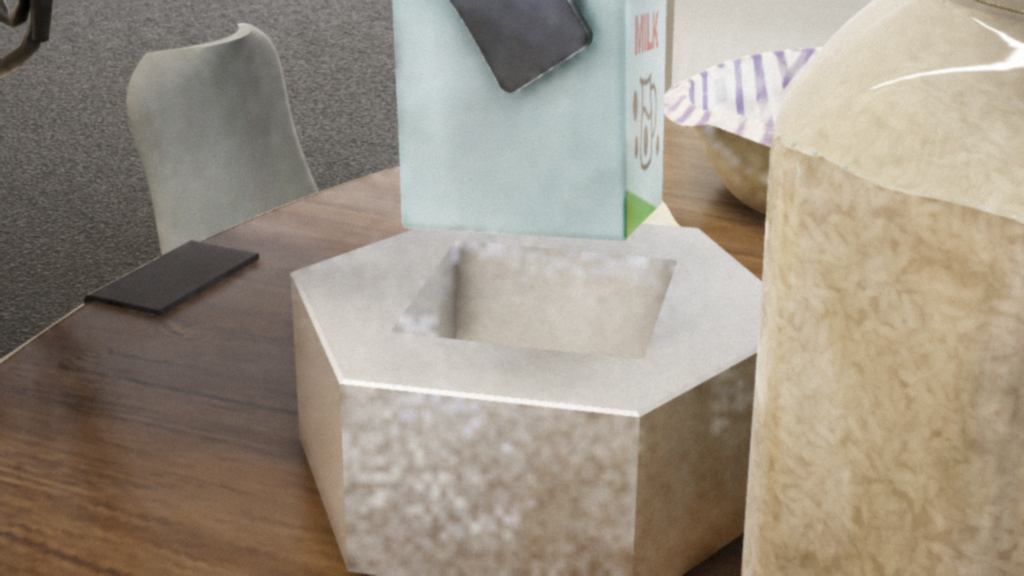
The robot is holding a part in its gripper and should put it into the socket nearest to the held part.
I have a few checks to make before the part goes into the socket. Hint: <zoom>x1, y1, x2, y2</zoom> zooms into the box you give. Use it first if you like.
<zoom>350, 0, 820, 470</zoom>
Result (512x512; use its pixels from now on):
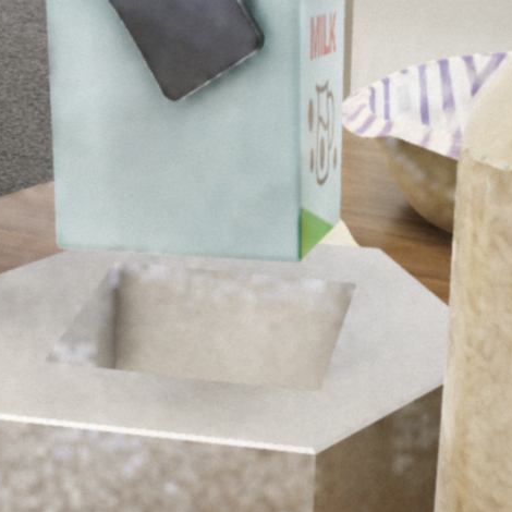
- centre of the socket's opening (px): (208, 320)

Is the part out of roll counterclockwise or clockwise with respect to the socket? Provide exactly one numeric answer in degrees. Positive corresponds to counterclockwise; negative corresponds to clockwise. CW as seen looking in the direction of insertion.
-1

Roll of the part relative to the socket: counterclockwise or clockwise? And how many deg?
clockwise, 1°
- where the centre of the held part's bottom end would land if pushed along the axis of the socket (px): (203, 312)
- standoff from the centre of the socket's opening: 16.8 mm

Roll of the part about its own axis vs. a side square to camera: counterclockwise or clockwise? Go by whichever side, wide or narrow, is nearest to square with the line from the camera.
clockwise

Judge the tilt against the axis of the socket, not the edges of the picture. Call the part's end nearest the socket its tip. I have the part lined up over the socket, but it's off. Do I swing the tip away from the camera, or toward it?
Away from the camera.
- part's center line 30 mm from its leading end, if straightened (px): (206, 102)

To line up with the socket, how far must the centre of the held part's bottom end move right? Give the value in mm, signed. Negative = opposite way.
+1.1
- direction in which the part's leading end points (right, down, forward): [0.01, 0.98, 0.22]

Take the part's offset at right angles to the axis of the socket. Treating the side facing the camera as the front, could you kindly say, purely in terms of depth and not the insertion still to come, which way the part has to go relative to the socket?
Toward the front

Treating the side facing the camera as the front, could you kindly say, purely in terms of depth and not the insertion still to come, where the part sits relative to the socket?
Behind it
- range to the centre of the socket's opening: 34.2 cm
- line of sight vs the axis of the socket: 67°
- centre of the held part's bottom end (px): (204, 239)
